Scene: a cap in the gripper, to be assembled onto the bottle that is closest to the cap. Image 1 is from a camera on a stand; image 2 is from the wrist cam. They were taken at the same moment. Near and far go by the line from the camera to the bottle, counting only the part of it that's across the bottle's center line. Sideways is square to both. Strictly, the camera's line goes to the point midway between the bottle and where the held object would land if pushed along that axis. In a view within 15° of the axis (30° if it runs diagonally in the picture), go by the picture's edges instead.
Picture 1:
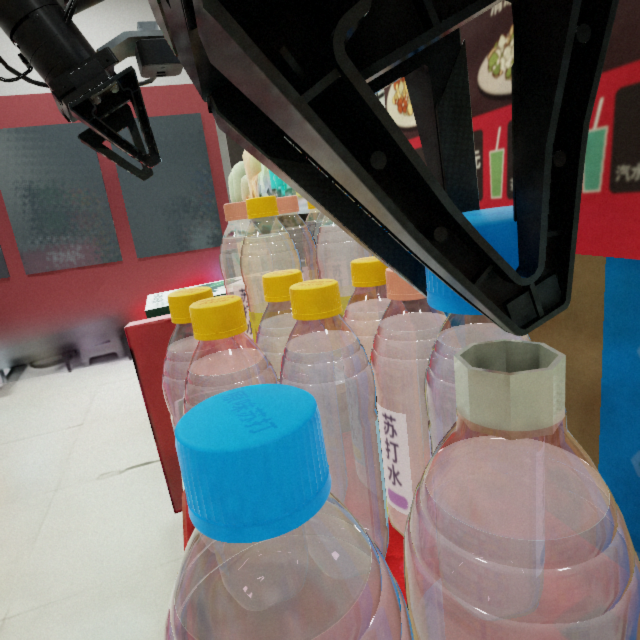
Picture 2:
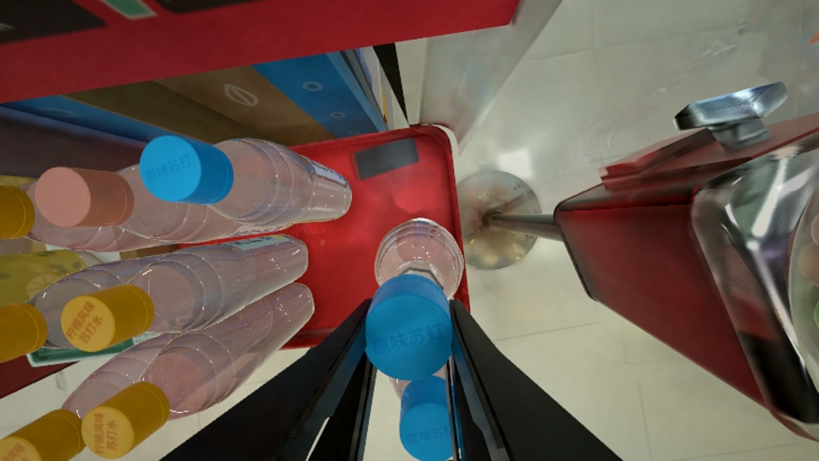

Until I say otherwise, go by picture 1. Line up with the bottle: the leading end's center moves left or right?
right

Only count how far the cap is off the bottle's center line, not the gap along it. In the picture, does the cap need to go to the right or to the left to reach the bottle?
It needs to go to the right.

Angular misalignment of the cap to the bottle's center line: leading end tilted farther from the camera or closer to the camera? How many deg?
2° farther

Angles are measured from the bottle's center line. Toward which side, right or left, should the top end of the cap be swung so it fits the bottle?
right

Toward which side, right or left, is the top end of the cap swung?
left

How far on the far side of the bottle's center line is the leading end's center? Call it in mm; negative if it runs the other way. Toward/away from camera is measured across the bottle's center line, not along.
0.4
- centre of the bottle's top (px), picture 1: (507, 355)
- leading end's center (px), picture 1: (492, 295)
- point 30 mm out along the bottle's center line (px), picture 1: (504, 234)
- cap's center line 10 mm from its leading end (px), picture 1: (490, 254)
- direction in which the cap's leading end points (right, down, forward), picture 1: [0.17, 0.95, 0.28]
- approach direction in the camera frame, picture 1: [0.13, 0.96, 0.25]
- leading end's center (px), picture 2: (410, 312)
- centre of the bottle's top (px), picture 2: (415, 294)
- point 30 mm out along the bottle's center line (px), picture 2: (413, 323)
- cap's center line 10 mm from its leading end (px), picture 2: (409, 324)
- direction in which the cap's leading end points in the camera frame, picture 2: [0.03, -0.12, 0.99]
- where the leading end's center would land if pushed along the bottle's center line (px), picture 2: (411, 299)
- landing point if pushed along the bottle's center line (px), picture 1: (494, 354)

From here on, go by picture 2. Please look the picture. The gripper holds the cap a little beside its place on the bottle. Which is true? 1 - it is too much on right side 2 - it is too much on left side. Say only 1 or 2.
2

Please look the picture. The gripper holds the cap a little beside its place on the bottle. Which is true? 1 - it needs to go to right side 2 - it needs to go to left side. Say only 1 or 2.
1
